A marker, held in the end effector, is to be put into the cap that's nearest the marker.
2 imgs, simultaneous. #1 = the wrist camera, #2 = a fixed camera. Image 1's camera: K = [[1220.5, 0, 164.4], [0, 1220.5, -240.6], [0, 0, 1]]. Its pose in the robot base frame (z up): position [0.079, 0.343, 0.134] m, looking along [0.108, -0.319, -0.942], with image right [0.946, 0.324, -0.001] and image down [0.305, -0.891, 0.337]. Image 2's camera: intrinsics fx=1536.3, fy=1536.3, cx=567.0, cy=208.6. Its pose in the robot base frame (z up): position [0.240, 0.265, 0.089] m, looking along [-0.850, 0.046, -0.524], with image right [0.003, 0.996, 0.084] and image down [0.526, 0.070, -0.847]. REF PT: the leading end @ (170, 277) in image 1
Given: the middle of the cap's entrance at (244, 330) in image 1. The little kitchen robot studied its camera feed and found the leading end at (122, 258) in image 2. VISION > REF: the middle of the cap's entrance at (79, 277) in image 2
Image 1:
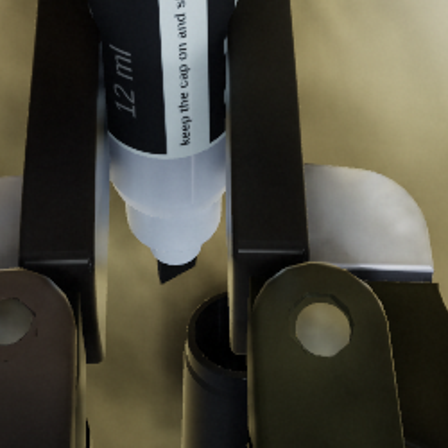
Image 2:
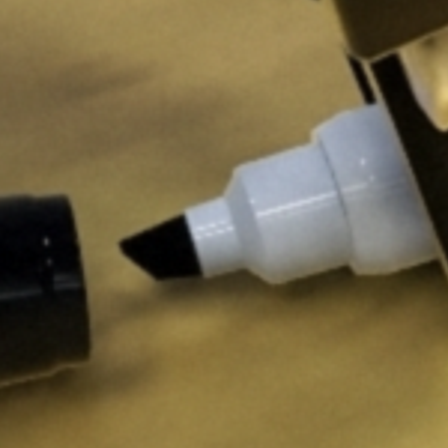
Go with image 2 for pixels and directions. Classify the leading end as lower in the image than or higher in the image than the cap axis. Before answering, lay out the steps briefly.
Leading end at (122, 258), cap at (79, 277)
Gap along the axis ≈ 4.7 mm
Pushed straight in, it lands at (71, 265)
Its miss has a component of 13.4 px up in the image
Scale that way ≈ 10.96 px/mm
Offset = 13.4 / 10.96 = 1.2 mm
Answer: Higher

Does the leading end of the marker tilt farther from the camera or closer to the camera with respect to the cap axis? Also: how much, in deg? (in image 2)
Farther, 7 degrees

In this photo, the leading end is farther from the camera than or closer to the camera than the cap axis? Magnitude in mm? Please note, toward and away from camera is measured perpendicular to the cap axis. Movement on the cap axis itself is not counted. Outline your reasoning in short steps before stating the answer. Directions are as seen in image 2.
Image 2: leading end at (122, 258), cap at (79, 277)
Image 1: leading end at (170, 277), cap at (244, 330)
Let g be the gap along the axis, d the offset away from image 2's camera, and s the offset downward in image 2
s ≈ -1.2 mm
In image 2 it looks 4.1 mm out along the axis: 1.0 g - 0.06 d = 4.1
In image 1 it looks -9.5 mm across the axis (right is positive): -0.85 d + 0.53 s = -9.5
Solving: g = 4.7 mm, d = 10.4 mm
Answer: Farther, 10.4 mm

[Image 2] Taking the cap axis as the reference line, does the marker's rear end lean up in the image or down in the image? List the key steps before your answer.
Leading end at (122, 258)
20 mm back along its center line: (324, 198)
If it were straight, that would be at (327, 229)
The difference has a component of 31.0 px up in the image
At about 10.06 px/mm, that's 31.0 / 10.06 = 3.1 mm
Its rear end leans asin(3.1 / 20) = 9° that way, so its leading end points down in the image
Answer: Up
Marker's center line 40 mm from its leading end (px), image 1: (158, 57)
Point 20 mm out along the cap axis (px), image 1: (239, 205)
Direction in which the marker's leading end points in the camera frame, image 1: [0.04, 0.86, 0.51]
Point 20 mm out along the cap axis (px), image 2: (303, 245)
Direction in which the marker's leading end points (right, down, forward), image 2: [-0.93, 0.29, -0.24]
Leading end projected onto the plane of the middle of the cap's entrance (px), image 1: (172, 305)

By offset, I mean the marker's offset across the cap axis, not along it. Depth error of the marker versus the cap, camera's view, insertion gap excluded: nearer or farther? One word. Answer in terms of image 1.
farther

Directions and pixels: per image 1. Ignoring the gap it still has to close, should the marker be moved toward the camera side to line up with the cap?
Yes
